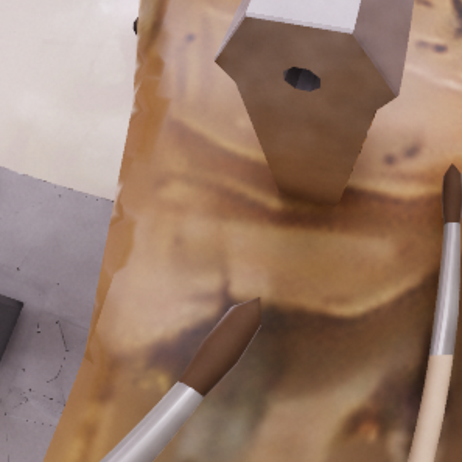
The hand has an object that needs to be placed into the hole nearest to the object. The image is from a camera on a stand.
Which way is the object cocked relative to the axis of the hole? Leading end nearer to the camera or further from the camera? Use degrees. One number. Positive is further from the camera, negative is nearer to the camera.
14

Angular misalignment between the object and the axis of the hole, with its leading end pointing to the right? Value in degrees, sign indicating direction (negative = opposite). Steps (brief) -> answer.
Leading end at [260, 296]
20 mm back along its center line: [182, 399]
If it were straight, that would be at [204, 410]
The difference has a component of 24.8 px to the left
At about 6.91 px/mm, that's 24.8 / 6.91 = 3.6 mm
Its rear end leans asin(3.6 / 20) = 10° that way, so its leading end points to the right
Answer: 10

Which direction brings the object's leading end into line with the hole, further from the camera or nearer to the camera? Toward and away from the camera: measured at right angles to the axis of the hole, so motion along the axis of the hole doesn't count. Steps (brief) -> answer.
Leading end at [260, 296], hole at [302, 79]
Gap along the axis ≈ 34.6 mm
Pushed straight in, it lands at [327, 113]
Its miss has a component of 25.0 px further from the camera
Scale that way ≈ 2.93 px/mm
Offset = 25.0 / 2.93 = 8.5 mm
Answer: Nearer

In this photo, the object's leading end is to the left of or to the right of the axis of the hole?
Right

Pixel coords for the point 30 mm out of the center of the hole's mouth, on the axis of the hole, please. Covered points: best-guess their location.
[236, 246]
